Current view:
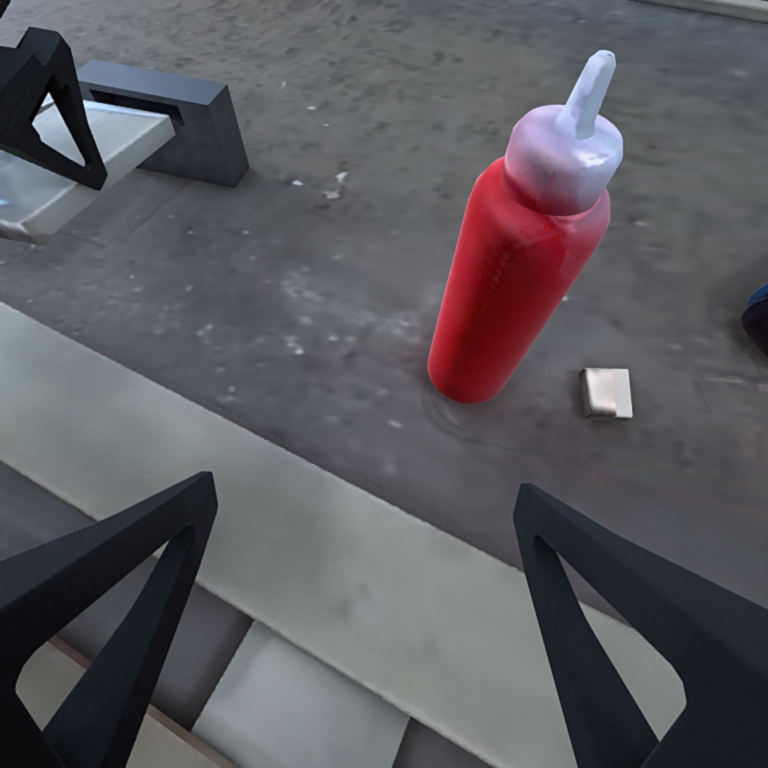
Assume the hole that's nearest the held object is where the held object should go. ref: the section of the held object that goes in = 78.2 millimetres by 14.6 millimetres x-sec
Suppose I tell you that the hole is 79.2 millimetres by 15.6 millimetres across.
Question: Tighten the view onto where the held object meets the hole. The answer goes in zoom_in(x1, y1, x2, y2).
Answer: zoom_in(0, 50, 300, 350)
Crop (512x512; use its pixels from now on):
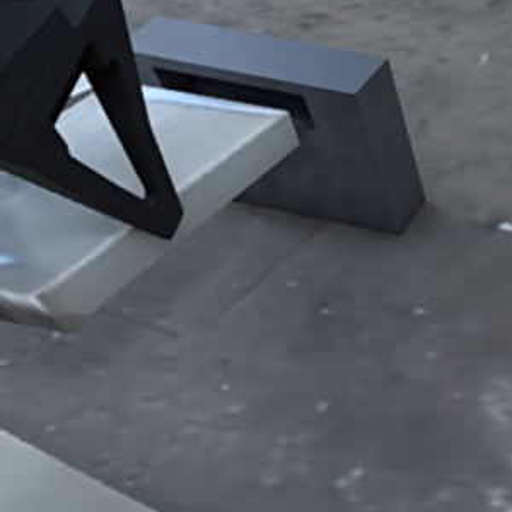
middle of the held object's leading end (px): (220, 113)
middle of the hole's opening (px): (234, 98)
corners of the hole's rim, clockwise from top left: (150, 66), (303, 95), (316, 130), (170, 101)
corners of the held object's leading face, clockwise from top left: (137, 82), (289, 110), (301, 144), (155, 117)
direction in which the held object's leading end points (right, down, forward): [0.24, -0.80, 0.55]
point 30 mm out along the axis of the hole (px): (199, 131)
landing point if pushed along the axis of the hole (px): (235, 99)
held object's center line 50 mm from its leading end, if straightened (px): (156, 172)

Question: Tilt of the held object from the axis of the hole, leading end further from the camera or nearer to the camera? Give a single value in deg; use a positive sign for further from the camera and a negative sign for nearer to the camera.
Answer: +2.9

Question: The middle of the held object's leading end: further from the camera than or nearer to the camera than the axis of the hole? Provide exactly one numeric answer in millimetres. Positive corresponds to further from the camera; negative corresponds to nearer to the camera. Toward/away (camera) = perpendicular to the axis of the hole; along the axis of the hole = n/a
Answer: +0.2

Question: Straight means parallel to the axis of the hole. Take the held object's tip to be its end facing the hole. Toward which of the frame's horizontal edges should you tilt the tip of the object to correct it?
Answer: Toward the top edge

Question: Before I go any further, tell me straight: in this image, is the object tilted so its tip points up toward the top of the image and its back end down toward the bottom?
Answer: No
